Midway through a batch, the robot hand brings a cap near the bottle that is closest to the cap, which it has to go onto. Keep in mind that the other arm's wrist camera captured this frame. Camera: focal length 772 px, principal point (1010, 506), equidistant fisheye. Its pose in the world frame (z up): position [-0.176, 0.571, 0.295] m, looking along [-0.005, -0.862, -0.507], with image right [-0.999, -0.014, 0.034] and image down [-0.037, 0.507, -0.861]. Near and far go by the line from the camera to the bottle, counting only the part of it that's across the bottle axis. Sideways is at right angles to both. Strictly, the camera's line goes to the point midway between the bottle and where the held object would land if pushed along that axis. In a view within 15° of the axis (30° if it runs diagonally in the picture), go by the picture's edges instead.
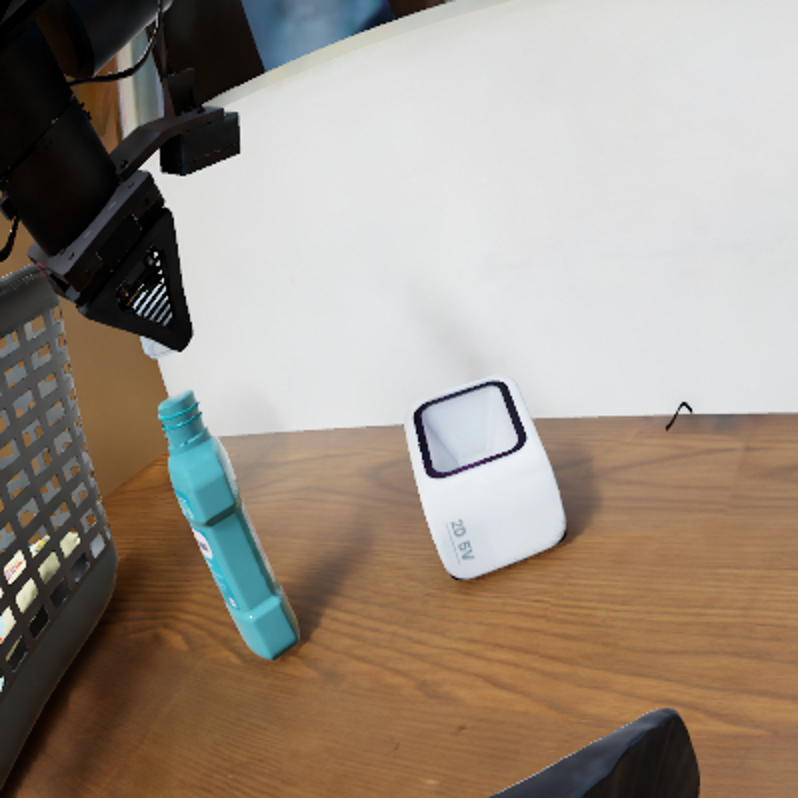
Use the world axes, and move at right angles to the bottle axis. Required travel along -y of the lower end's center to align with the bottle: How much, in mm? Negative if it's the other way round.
-6

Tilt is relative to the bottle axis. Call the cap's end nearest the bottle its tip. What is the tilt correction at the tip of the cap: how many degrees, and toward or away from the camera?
14° toward the camera

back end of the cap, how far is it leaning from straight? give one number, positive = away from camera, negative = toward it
-14°

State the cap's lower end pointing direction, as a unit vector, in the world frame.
[0.21, -0.12, -0.97]

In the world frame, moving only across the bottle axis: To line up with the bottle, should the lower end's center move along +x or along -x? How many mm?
Unclear from this view: somewhere between 5 mm -x and 7 mm +x. A closer look or another angle would help.

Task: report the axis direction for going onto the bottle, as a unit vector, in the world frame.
[0.00, 0.00, -1.00]

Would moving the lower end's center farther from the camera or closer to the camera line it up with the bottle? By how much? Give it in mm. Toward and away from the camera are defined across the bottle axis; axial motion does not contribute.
Hard to tell from this view: somewhere between 17 mm closer and 12 mm farther. I'd look again from closer, or from another side.

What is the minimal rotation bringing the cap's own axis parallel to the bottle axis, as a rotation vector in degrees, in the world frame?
[7, 12, 0]
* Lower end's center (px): (169, 344)
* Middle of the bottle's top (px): (175, 397)
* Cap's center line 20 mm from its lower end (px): (161, 313)
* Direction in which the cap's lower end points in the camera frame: [-0.24, 0.76, 0.60]
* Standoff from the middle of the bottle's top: 30 mm
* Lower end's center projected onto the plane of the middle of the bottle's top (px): (183, 392)
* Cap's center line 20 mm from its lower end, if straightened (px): (161, 311)
